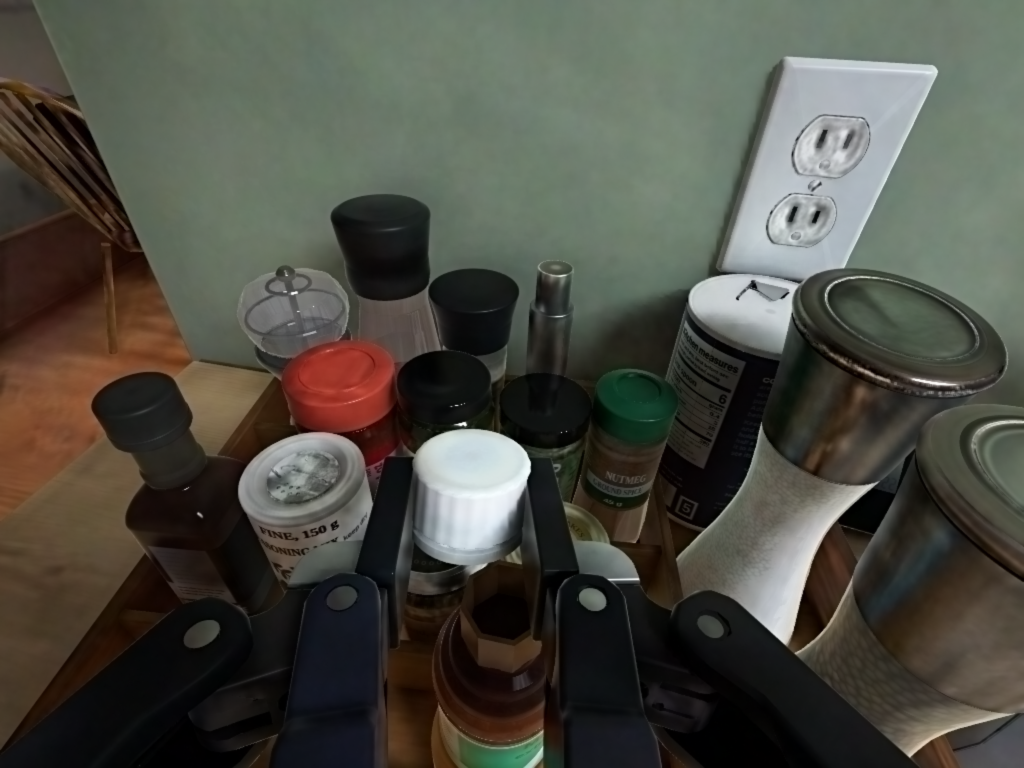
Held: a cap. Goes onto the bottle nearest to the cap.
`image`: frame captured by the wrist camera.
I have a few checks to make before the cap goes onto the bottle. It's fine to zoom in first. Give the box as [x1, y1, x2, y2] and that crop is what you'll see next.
[360, 460, 640, 740]
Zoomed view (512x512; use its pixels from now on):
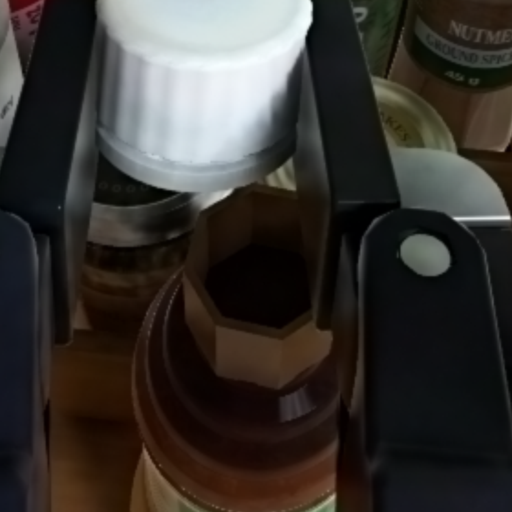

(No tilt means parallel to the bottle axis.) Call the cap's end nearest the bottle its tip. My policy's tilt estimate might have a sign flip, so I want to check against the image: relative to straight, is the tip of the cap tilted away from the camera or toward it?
The tip is tilted toward the camera.

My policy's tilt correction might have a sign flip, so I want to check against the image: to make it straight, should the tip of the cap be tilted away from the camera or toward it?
The tip should be tilted away from the camera.

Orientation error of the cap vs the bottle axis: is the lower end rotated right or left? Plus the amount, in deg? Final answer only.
left, 3°

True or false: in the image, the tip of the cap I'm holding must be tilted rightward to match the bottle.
True

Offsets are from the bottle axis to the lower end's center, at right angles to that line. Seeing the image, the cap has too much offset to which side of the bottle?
The left

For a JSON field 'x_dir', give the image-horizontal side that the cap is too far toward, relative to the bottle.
left

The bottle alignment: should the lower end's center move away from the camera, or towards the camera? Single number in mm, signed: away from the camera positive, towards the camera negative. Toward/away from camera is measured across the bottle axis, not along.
-7

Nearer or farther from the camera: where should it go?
nearer

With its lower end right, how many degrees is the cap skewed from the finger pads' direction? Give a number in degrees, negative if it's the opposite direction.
0

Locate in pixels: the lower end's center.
x=199, y=111

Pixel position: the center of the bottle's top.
x=265, y=254

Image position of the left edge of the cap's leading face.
x=88, y=107

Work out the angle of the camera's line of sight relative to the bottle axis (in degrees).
28°

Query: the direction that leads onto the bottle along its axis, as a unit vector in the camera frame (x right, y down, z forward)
[-0.03, 0.78, 0.63]

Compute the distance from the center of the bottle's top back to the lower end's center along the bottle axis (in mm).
25 mm

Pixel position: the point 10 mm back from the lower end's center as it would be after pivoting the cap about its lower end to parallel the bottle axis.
x=197, y=64

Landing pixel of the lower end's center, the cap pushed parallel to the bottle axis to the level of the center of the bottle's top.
x=202, y=210

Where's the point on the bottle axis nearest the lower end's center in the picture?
x=270, y=157
